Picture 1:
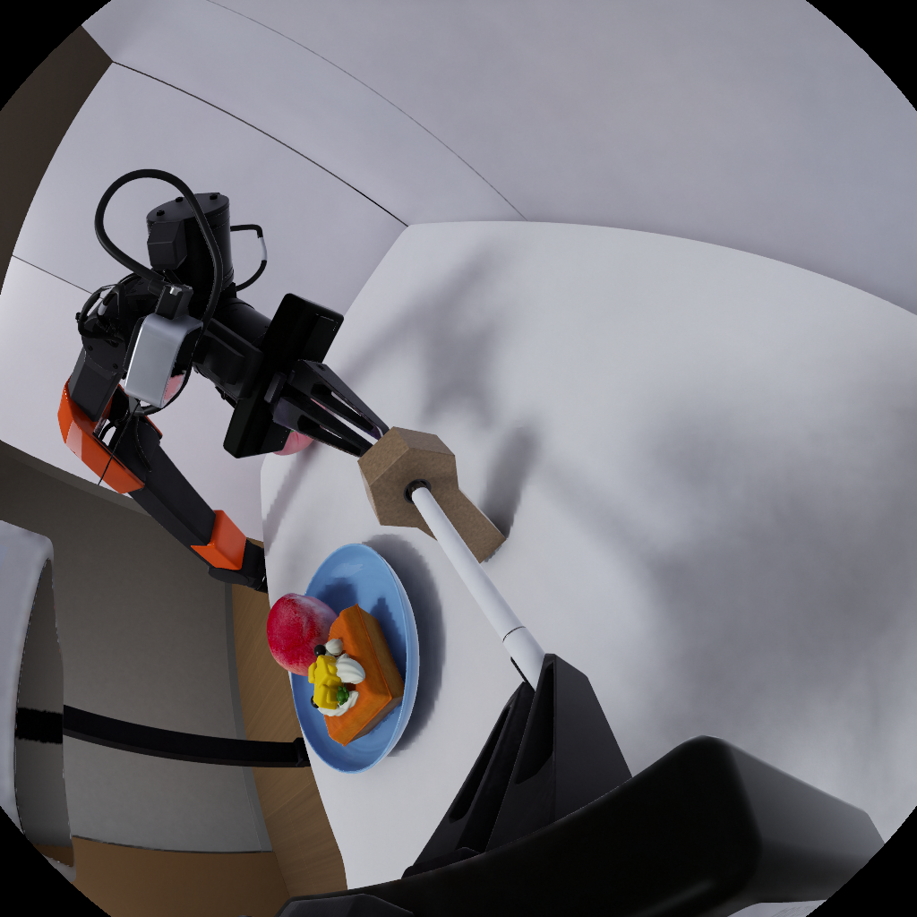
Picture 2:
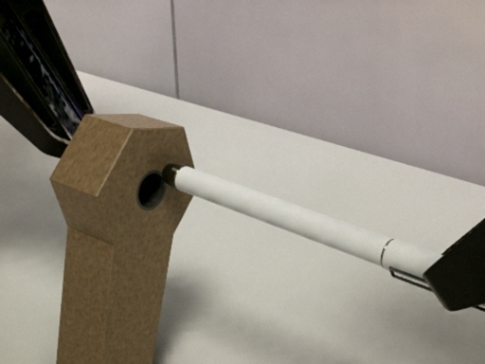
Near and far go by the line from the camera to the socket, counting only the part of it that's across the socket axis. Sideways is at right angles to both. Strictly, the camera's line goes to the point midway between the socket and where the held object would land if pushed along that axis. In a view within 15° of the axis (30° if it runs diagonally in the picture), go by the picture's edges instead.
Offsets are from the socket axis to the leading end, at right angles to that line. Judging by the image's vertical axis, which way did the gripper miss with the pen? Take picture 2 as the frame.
Up

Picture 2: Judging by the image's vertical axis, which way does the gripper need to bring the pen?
Down

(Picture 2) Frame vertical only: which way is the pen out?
Toward the top
